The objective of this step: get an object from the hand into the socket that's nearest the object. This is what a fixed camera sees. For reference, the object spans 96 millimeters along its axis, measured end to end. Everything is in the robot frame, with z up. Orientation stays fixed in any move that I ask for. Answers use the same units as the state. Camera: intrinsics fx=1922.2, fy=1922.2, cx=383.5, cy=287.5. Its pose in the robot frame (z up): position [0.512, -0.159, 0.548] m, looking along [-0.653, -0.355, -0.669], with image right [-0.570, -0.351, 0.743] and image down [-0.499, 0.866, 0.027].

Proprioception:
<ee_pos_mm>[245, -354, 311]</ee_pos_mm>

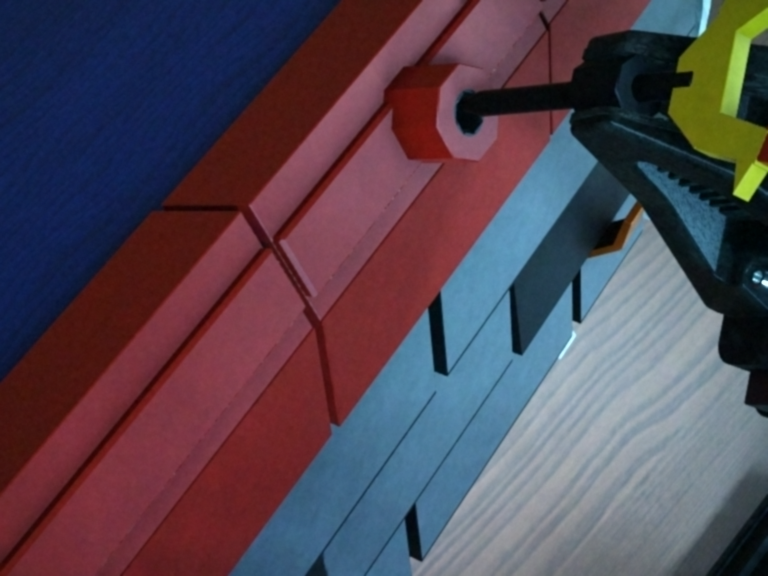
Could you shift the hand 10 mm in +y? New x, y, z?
[245, -344, 311]
